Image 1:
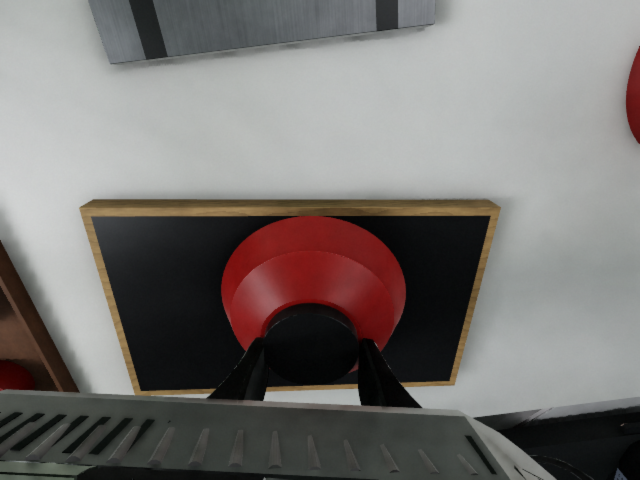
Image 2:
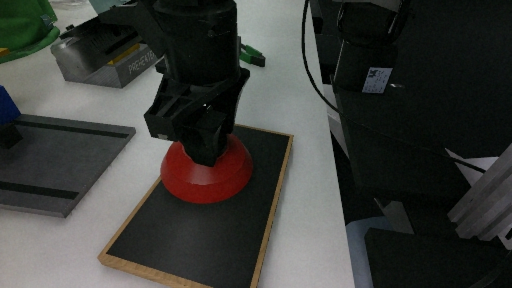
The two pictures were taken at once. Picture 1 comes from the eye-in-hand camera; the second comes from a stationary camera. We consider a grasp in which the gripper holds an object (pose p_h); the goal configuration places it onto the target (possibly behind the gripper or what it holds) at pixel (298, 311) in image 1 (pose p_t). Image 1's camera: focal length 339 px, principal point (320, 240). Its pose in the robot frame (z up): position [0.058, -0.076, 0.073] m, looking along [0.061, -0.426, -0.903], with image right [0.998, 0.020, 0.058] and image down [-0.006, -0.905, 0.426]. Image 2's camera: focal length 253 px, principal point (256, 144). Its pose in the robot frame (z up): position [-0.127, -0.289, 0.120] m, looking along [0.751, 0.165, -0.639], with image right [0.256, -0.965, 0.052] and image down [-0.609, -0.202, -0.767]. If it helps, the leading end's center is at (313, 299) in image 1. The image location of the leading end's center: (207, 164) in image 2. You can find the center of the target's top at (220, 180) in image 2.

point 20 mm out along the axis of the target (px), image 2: (219, 168)
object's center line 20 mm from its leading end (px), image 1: (312, 323)
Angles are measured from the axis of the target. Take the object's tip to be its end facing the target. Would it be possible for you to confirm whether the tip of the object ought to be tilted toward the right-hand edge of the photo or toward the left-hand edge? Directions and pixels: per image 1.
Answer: It ought to be tilted toward the left-hand edge.
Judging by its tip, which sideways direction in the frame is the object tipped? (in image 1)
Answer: Right
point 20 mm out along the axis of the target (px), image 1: (298, 333)
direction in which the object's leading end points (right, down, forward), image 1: [0.02, -0.46, 0.89]
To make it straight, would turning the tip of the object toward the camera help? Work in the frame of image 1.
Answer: No
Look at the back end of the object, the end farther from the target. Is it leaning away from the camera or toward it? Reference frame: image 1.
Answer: Away
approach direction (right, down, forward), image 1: [-0.06, -0.43, 0.90]
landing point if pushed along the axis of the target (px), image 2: (208, 172)
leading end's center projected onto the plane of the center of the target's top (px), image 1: (312, 287)
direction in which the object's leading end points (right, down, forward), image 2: [-0.07, 0.71, 0.70]
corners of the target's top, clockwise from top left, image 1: (77, 206), (502, 206), (455, 386), (134, 396)
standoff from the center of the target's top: 13.1 mm
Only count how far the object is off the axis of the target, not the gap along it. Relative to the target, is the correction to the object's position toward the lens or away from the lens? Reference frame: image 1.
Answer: Away from the lens
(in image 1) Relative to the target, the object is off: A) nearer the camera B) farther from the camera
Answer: A
